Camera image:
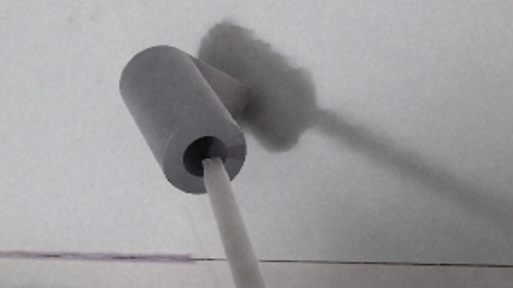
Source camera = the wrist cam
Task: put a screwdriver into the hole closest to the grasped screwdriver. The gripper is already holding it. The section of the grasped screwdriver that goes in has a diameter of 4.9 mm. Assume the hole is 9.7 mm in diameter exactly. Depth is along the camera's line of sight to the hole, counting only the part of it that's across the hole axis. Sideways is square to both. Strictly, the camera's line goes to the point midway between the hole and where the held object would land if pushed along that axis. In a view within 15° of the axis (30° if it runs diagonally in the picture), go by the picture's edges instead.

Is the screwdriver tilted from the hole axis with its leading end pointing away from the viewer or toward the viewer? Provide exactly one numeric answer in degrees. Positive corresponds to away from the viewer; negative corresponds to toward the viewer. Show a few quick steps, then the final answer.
If it were straight, the screwdriver would be seen about 35° from end-on
It's seen about 22° from end-on
Its tail end leans 35 - 22 = 13° toward the viewer, so its leading end points away from the viewer
Answer: 13
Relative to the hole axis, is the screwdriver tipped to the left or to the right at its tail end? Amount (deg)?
left, 6°
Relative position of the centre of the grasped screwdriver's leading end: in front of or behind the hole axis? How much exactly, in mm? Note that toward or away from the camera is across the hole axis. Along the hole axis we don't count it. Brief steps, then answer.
Leading end at (210, 159), hole at (205, 156)
Gap along the axis ≈ 5.7 mm
Pushed straight in, it lands at (201, 146)
Its miss has a component of 11.0 px toward the viewer
Scale that way ≈ 4.01 px/mm
Offset = 11.0 / 4.01 = 2.7 mm
Answer: in front, 2.7 mm
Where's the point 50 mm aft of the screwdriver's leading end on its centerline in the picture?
(245, 270)
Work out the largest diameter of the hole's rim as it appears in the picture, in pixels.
46 px
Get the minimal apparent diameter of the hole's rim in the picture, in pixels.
38 px
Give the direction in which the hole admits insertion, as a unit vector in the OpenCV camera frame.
[-0.25, -0.40, 0.88]
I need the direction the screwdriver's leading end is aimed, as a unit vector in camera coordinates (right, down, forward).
[-0.04, -0.26, 0.97]
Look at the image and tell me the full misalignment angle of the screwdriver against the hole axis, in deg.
15°
